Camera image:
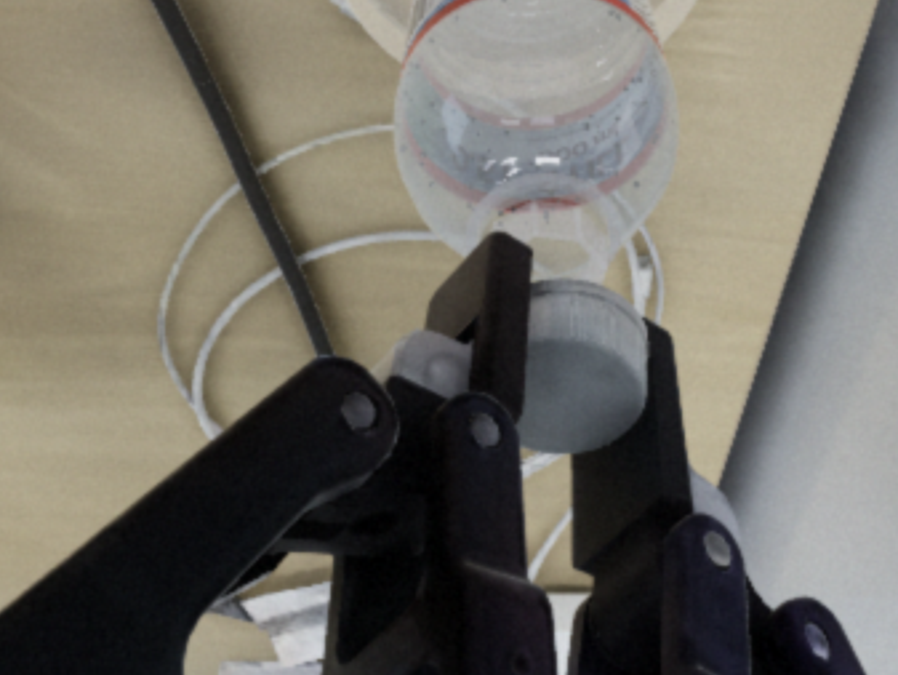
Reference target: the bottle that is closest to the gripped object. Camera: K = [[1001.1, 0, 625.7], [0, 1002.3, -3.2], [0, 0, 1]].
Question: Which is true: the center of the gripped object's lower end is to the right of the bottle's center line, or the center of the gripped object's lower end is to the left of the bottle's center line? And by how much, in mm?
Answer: 2 mm right
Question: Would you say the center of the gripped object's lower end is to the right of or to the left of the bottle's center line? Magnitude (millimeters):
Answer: 2 mm right
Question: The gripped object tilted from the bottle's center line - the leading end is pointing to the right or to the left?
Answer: Right
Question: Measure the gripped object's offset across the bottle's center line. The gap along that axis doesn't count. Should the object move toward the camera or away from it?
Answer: away
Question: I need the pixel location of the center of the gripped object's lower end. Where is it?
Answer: (563, 340)
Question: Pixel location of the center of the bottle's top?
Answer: (546, 277)
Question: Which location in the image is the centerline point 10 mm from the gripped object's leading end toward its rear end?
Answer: (561, 389)
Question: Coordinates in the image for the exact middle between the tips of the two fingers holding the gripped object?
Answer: (553, 311)
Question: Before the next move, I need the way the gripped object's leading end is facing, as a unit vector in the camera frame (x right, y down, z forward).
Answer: [-0.03, -0.47, 0.88]
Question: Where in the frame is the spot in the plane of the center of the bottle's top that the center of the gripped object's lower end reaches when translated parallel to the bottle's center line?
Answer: (557, 264)
